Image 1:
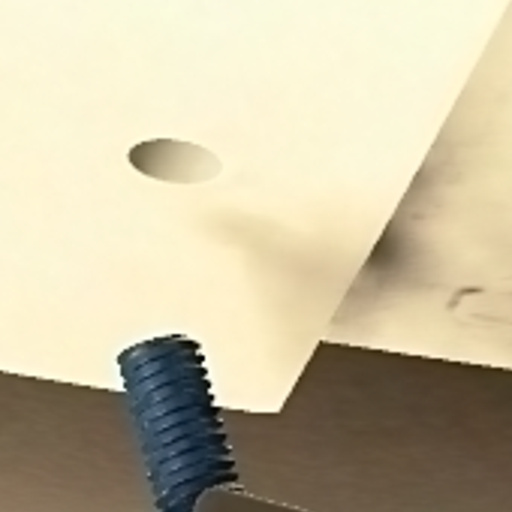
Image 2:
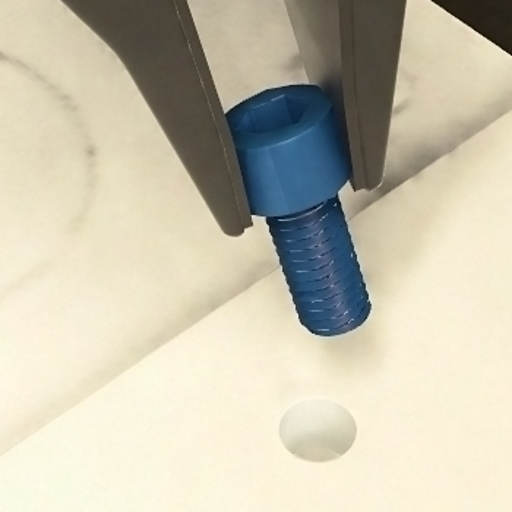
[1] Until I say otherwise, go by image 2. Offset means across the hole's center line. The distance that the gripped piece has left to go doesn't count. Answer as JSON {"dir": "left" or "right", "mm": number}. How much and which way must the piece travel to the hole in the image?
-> {"dir": "left", "mm": 2}
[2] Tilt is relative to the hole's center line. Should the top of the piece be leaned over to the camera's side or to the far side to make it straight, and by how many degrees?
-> To the camera's side, 16.1 degrees.
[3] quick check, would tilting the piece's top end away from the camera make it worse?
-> yes
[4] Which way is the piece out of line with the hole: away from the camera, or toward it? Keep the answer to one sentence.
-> It is out of line away from the camera.
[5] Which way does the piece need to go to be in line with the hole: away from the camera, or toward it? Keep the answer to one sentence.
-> It needs to go toward the camera.
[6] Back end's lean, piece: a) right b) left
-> b
